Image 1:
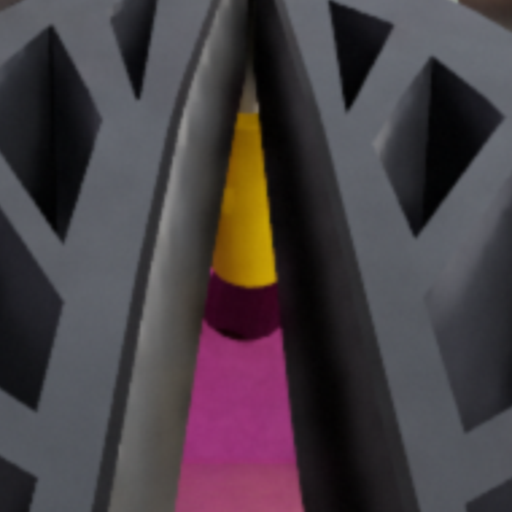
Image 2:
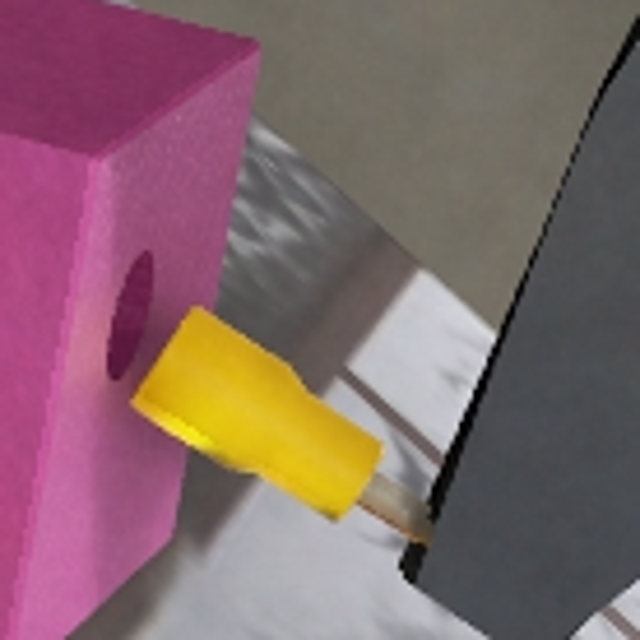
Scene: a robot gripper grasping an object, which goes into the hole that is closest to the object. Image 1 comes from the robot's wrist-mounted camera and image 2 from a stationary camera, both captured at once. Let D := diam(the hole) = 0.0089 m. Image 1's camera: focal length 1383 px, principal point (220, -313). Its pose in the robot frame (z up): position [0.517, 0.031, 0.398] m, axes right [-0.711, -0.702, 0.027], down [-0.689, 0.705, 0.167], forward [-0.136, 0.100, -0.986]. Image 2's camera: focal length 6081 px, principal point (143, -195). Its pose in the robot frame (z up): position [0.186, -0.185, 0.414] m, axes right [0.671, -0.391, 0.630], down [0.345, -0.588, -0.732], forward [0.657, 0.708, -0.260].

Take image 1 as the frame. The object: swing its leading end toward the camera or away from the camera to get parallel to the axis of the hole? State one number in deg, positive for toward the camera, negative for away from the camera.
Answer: -19
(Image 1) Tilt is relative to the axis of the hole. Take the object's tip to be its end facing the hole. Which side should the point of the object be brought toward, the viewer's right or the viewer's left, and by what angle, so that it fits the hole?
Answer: The viewer's left, 13°
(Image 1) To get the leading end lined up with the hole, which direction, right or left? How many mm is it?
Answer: 0 mm
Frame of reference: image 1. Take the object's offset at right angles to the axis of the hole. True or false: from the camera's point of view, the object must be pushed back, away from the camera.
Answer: False
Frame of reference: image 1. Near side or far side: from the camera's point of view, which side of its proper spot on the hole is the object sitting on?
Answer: Far side
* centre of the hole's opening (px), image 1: (242, 291)
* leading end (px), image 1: (251, 256)
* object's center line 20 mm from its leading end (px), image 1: (247, 63)
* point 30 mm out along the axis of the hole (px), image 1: (292, 95)
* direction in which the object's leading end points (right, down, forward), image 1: [0.03, 0.95, 0.31]
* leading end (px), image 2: (161, 354)
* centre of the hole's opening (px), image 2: (130, 316)
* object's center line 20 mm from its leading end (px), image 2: (416, 520)
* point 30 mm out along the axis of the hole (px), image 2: (564, 432)
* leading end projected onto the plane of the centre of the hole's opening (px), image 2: (123, 344)
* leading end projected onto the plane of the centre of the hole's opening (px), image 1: (247, 272)
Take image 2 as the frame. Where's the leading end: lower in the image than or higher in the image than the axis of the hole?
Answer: lower
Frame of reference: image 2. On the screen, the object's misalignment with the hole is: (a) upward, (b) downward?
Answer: (b) downward
